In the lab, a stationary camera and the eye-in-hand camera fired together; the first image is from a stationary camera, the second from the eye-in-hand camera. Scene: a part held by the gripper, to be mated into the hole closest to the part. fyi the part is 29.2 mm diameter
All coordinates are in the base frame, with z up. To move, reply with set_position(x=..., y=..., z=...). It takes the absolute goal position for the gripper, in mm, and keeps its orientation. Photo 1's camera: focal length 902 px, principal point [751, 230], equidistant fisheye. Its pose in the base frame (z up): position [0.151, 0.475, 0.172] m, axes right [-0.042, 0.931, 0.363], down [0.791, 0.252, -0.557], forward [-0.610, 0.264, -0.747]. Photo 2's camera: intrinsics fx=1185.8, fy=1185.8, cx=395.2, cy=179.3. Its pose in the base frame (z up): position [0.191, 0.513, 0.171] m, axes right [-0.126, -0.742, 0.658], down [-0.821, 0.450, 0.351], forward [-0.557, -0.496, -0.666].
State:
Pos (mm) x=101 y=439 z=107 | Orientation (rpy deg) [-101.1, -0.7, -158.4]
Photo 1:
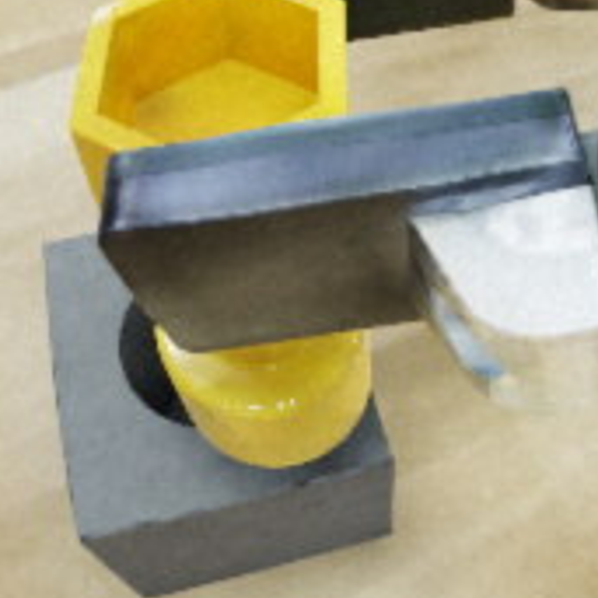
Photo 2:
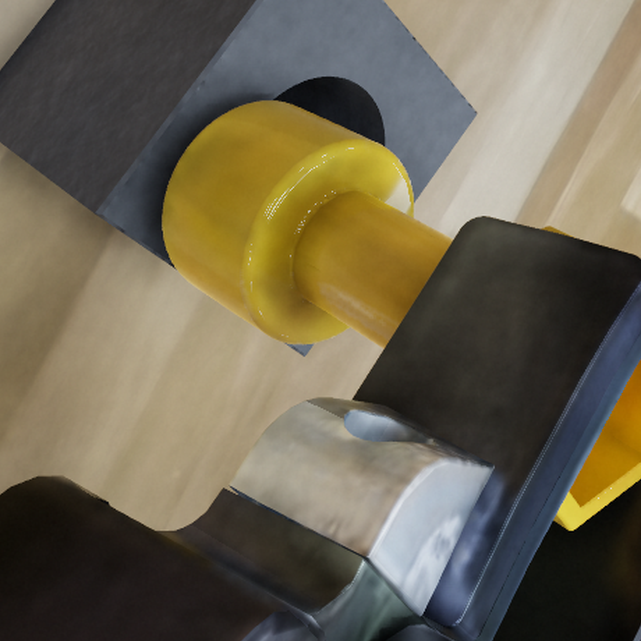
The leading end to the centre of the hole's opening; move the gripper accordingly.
set_position(x=96, y=425, z=103)
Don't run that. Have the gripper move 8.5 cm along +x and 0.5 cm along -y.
set_position(x=186, y=434, z=107)
